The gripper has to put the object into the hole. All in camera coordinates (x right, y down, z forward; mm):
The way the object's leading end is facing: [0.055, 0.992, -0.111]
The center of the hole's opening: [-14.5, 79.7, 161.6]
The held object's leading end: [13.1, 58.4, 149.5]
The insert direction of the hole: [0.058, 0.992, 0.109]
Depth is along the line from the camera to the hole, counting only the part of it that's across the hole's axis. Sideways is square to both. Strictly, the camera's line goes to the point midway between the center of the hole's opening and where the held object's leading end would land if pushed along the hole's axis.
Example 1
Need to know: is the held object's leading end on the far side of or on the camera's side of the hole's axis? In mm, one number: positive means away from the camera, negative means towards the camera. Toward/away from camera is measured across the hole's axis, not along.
-10.8
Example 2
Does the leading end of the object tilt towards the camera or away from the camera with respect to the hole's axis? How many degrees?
Towards, 13 degrees
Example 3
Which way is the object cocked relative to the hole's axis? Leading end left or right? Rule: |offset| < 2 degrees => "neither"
neither
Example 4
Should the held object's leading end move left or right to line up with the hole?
Left
